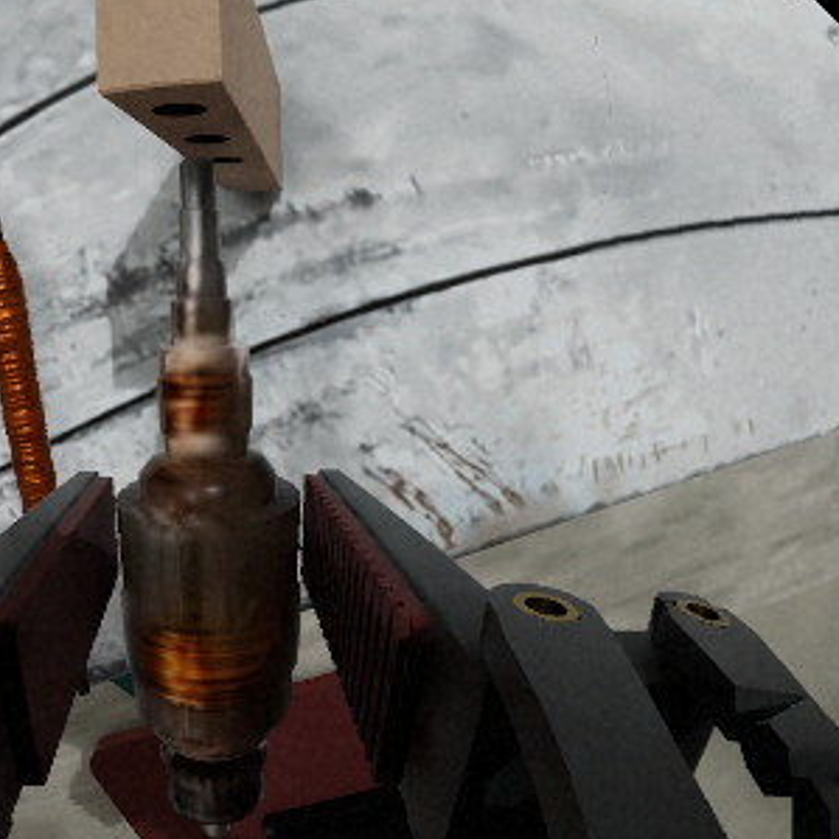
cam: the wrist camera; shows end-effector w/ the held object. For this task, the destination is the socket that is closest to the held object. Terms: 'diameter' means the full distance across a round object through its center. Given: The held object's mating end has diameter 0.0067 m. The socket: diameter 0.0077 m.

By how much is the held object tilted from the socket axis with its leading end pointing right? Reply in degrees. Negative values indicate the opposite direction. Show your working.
Leading end at (197, 160)
50 mm back along its center line: (206, 443)
If it were straight, that would be at (204, 442)
The difference has a component of 2.0 px right
At about 5.68 px/mm, that's 2.0 / 5.68 = 0.4 mm
Its back end leans asin(0.4 / 50) = 0° that way
Answer: 0
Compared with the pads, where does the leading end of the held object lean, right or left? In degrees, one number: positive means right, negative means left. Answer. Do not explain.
-1
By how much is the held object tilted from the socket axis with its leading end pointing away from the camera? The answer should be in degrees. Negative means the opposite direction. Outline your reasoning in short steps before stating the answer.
If it were straight, the held object would be seen about 79° from end-on
It's seen about 78° from end-on
Its back end leans 79 - 78 = 1° closer to the camera, so its leading end points farther from the camera
Answer: 1
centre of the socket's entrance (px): (206, 139)
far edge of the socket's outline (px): (206, 143)
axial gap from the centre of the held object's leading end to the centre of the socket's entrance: 4.9 mm
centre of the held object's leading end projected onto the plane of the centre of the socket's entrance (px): (196, 134)
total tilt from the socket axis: 1 degree
